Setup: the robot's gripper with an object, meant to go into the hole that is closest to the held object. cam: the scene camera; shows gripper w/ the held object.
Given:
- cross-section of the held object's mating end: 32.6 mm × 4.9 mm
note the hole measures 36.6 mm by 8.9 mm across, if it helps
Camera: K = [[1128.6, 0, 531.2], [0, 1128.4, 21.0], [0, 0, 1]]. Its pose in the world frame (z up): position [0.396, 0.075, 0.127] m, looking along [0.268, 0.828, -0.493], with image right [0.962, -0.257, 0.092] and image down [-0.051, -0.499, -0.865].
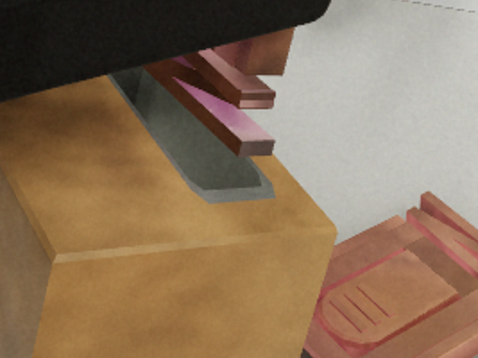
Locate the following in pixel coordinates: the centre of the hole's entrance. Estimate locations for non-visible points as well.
[173, 111]
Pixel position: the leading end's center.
[187, 94]
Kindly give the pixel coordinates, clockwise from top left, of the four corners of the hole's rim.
[90, 47], [154, 48], [268, 185], [197, 191]
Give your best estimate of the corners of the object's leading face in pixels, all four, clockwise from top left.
[115, 42], [146, 43], [271, 155], [237, 157]
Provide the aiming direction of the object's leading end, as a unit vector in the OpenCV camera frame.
[-0.28, 0.93, 0.22]
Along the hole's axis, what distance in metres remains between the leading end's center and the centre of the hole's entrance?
0.0080 m
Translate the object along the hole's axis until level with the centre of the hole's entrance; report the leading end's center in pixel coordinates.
[172, 155]
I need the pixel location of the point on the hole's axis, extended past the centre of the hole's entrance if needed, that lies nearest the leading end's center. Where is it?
[187, 55]
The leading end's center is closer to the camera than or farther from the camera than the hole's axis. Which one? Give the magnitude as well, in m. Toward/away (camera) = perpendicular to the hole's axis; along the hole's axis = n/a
closer, 0.0111 m
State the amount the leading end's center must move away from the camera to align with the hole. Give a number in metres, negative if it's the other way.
0.0111
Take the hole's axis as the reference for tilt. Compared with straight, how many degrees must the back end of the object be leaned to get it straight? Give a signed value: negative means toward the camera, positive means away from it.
-5°
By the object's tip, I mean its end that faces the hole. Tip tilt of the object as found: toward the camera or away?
As found, the tip is tilted 5° toward the camera.
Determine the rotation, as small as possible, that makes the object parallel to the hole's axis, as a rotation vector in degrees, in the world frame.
[5, 0, -1]
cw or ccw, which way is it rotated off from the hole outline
ccw
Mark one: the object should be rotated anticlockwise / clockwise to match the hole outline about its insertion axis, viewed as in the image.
clockwise
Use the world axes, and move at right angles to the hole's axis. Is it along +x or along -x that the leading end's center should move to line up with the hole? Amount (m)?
-x, 0.0001 m
